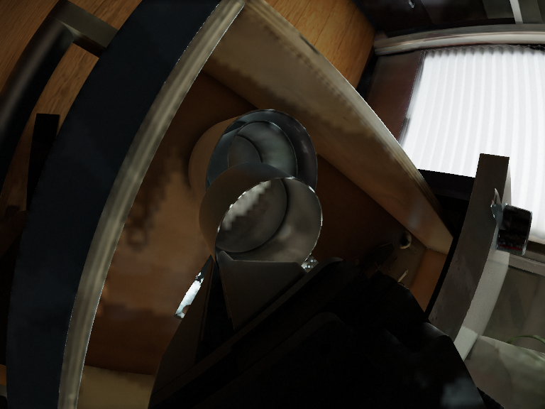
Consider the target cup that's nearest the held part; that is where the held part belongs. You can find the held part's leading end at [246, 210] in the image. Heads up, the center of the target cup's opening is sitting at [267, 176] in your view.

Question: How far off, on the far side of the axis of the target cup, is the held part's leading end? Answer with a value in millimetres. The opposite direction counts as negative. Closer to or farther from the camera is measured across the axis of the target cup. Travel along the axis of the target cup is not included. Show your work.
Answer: Leading end at [246, 210], target cup at [267, 176]
Gap along the axis ≈ 19.8 mm
Pushed straight in, it lands at [229, 203]
Its miss has a component of 29.0 px closer to the camera
Scale that way ≈ 1.4 px/mm
Offset = 29.0 / 1.4 = 20.7 mm
=> -20.7
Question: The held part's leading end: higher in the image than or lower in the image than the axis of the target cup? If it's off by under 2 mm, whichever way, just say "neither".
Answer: lower
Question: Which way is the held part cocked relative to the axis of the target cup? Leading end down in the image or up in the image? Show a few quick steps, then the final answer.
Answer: Leading end at [246, 210]
30 mm back along its center line: [275, 237]
If it were straight, that would be at [281, 224]
The difference has a component of 14.0 px down in the image
At about 2.27 px/mm, that's 14.0 / 2.27 = 6.2 mm
Its tail end leans asin(6.2 / 30) = 12° that way, so its leading end points up in the image
=> up
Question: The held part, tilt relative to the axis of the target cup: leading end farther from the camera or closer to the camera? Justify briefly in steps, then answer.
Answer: Leading end at [246, 210]
30 mm back along its center line: [275, 237]
If it were straight, that would be at [281, 224]
The difference has a component of 2.1 px closer to the camera
At about 1.75 px/mm, that's 2.1 / 1.75 = 1.2 mm
Its tail end leans asin(1.2 / 30) = 2° that way, so its leading end points farther from the camera
=> farther
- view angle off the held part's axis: 34°
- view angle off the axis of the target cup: 35°
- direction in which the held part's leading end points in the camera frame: [-0.48, -0.37, 0.79]
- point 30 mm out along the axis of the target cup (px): [298, 183]
